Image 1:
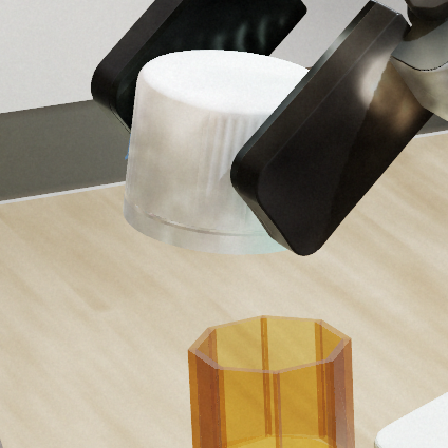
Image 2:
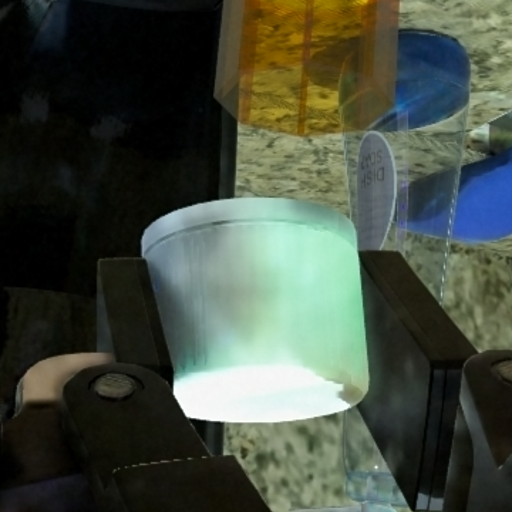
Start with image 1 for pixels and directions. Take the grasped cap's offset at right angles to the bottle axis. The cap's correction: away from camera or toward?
Toward the camera.
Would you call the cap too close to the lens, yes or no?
No
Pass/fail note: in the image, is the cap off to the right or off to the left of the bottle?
Off to the left
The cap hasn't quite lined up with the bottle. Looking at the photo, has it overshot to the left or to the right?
It has overshot to the left.
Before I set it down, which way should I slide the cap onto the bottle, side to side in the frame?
Right
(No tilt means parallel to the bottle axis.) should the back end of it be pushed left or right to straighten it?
left
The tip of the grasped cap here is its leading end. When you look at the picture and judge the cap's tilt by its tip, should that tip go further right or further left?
The tip should go further right.
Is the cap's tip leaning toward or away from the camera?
It's leaning away from the camera.
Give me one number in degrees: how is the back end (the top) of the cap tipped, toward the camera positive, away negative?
+2°
